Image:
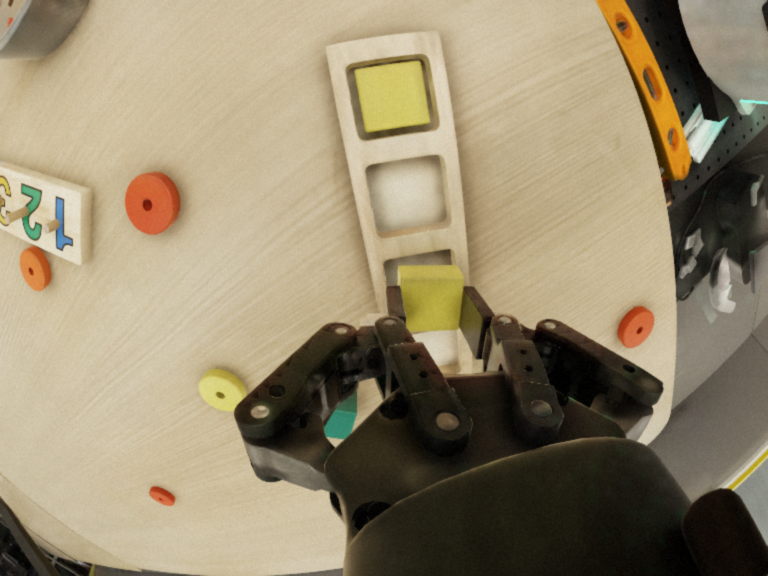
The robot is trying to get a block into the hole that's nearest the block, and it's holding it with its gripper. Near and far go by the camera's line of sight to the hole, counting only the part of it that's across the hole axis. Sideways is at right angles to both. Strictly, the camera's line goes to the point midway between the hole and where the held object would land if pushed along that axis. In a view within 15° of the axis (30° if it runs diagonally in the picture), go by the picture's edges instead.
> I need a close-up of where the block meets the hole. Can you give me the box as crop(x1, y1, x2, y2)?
crop(320, 180, 490, 350)
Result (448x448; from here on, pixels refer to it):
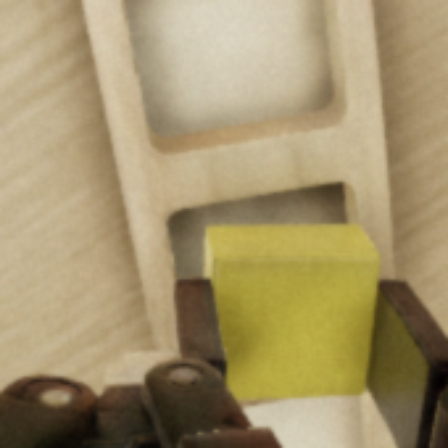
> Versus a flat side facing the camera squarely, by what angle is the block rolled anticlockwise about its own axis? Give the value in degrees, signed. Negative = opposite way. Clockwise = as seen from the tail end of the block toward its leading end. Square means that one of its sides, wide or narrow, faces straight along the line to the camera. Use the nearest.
-23
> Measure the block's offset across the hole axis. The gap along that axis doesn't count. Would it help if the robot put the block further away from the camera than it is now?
No
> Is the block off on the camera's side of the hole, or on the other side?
the other side
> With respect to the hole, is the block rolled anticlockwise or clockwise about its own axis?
Clockwise
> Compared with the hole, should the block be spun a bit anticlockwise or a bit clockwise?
anticlockwise
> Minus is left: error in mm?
0.8 mm
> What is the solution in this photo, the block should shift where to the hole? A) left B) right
A
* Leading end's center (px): (279, 294)
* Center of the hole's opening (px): (270, 280)
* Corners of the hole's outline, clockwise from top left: (162, 212), (354, 179), (366, 342), (192, 373)
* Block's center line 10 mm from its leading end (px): (288, 315)
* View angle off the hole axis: 29 degrees
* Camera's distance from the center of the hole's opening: 18.8 cm
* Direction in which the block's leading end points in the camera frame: [-0.05, -0.41, 0.91]
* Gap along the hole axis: 4.9 mm
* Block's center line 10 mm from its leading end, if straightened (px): (288, 317)
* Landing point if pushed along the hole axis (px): (276, 283)
